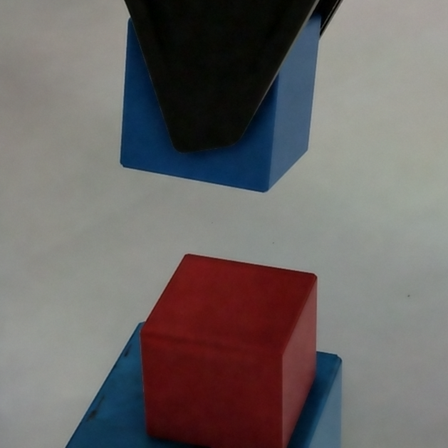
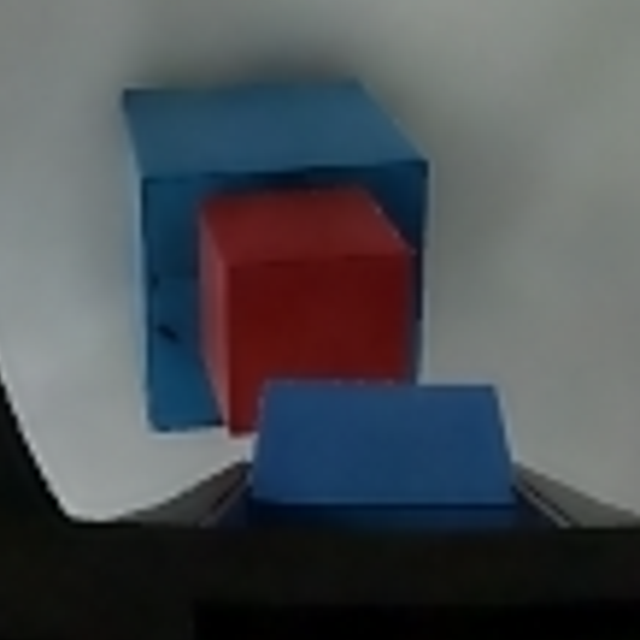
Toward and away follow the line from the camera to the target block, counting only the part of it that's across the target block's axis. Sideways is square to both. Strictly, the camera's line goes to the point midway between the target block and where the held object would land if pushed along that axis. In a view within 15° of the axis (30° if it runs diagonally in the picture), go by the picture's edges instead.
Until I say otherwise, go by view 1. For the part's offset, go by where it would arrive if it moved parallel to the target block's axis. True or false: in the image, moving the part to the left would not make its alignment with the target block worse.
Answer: False
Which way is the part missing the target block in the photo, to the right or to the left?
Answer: It's missing it to the left.
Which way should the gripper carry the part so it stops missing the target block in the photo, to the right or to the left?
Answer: It should carry it to the right.
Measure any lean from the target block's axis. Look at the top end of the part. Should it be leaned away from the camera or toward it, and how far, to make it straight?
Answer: Toward the camera, 13 degrees
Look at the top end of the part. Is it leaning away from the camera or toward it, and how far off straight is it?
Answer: Away from the camera, 13 degrees
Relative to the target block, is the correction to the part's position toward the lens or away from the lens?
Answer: Toward the lens
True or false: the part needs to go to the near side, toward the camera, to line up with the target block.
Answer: True
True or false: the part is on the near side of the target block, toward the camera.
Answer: False
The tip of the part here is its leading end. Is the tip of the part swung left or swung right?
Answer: It's swung left.
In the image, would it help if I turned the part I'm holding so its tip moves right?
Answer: Yes
